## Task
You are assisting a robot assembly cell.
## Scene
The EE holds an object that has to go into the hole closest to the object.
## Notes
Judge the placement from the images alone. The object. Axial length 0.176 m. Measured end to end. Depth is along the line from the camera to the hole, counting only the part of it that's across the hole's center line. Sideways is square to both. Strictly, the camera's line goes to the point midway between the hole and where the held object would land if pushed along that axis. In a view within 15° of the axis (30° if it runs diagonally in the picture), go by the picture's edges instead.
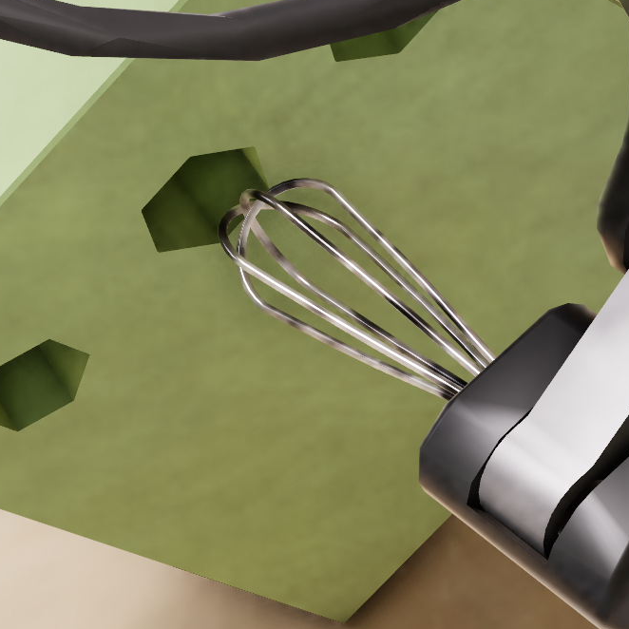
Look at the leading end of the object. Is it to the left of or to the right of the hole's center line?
right
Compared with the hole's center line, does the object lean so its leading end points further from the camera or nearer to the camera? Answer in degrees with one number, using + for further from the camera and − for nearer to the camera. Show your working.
If it were straight, the object would be seen about 54° from end-on
It's seen about 54° from end-on
Its tail end leans 54 - 54 = 0°
Answer: 0
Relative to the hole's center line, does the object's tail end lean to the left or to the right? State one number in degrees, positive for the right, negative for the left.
15
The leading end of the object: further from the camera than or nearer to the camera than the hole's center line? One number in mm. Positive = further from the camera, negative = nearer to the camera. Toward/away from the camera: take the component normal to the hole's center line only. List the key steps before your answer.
Leading end at (239,205), hole at (206,200)
Gap along the axis ≈ 4.9 mm
Pushed straight in, it lands at (222,181)
Its miss has a component of 6.4 px nearer to the camera
Scale that way ≈ 4.53 px/mm
Offset = 6.4 / 4.53 = 1.4 mm
Answer: -1.4
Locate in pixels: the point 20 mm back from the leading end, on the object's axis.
(341,281)
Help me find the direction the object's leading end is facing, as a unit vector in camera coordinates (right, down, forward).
[-0.62, -0.50, 0.60]
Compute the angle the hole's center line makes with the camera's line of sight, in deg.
53
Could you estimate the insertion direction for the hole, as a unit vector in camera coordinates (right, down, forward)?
[-0.43, -0.68, 0.60]
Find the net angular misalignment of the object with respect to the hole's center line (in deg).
15
